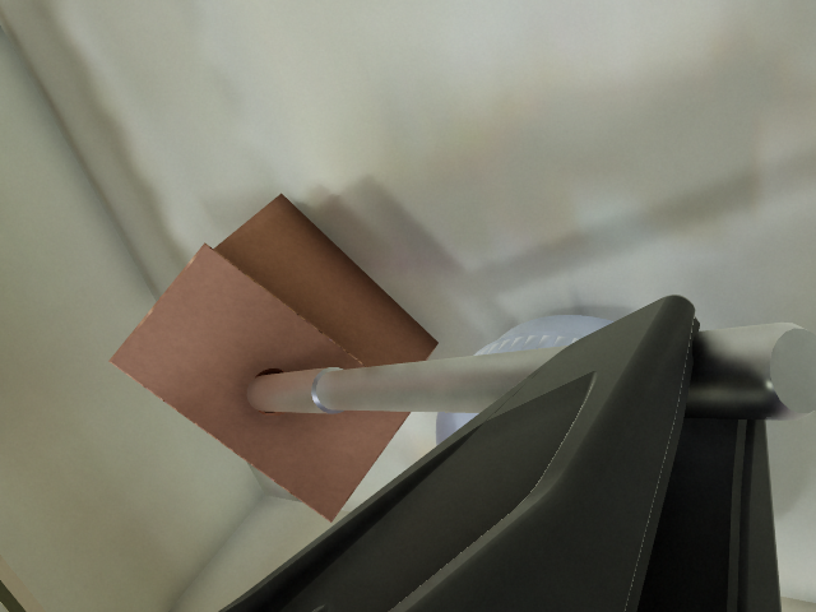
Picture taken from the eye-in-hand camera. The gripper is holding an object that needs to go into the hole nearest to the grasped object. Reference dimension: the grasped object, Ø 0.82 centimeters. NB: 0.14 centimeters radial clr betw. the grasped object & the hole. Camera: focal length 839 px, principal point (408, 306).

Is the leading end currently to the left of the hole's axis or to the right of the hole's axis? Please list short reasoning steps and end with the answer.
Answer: Leading end at (264, 393), hole at (273, 392)
Gap along the axis ≈ 1.1 mm
Pushed straight in, it lands at (264, 393)
Its miss has a component of 9.4 px to the left
Scale that way ≈ 4.37 px/mm
Offset = 9.4 / 4.37 = 2.2 mm
Final answer: left
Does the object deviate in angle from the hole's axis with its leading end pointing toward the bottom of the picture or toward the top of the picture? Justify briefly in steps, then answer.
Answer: Leading end at (264, 393)
50 mm back along its center line: (334, 390)
If it were straight, that would be at (281, 406)
The difference has a component of 15.4 px toward the top of the picture
At about 5.78 px/mm, that's 15.4 / 5.78 = 2.7 mm
Its rear end leans asin(2.7 / 50) = 3° that way, so its leading end points toward the bottom of the picture
Final answer: down
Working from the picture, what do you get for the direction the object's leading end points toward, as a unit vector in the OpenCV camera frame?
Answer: [-0.40, 0.10, 0.91]
